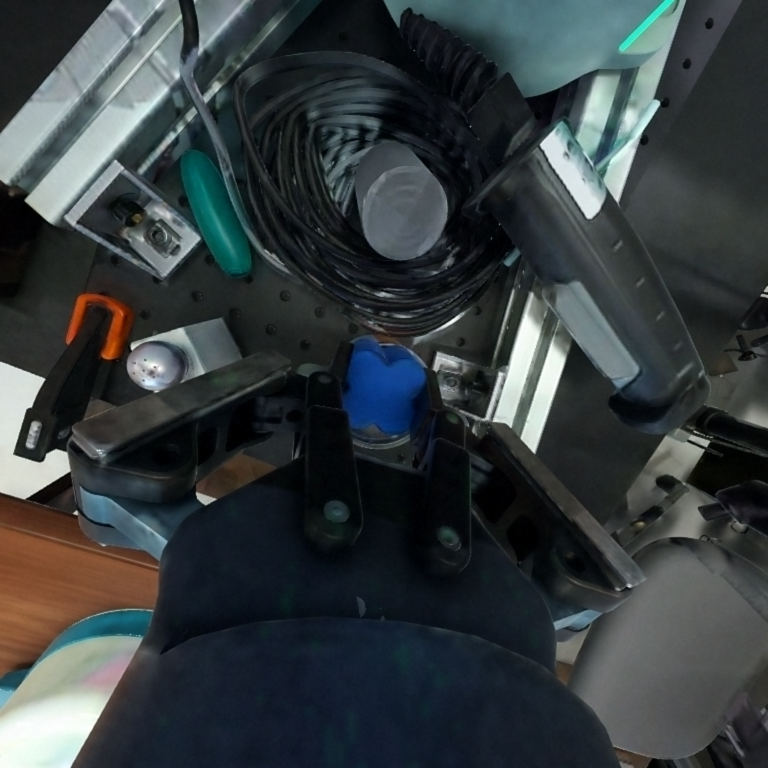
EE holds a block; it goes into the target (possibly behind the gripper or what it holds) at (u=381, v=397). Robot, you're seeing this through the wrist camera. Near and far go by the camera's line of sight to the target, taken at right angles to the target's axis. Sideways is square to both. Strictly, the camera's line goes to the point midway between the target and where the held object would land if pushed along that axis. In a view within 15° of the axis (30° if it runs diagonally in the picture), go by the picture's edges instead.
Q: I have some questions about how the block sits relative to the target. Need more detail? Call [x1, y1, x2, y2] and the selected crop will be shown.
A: [190, 220, 450, 480]
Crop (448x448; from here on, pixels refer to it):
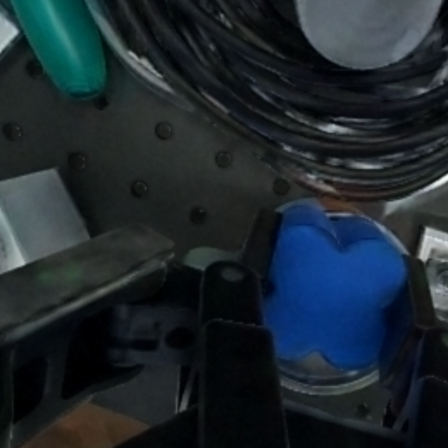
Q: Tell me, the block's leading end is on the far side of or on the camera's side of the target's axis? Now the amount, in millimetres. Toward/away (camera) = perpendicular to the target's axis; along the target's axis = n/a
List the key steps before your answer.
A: Leading end at (322, 265), target at (329, 306)
Gap along the axis ≈ 2.1 mm
Pushed straight in, it lands at (321, 263)
Its miss has a component of 42.2 px towards the camera
Scale that way ≈ 2.89 px/mm
Offset = 42.2 / 2.89 = 14.6 mm
=> Camera's side, 14.6 mm
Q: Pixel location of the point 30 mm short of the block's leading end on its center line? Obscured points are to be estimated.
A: (327, 290)
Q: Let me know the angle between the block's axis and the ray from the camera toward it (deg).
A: 13°
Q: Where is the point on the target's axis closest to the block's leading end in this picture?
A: (330, 308)
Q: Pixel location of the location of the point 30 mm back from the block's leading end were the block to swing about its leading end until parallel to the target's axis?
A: (332, 288)
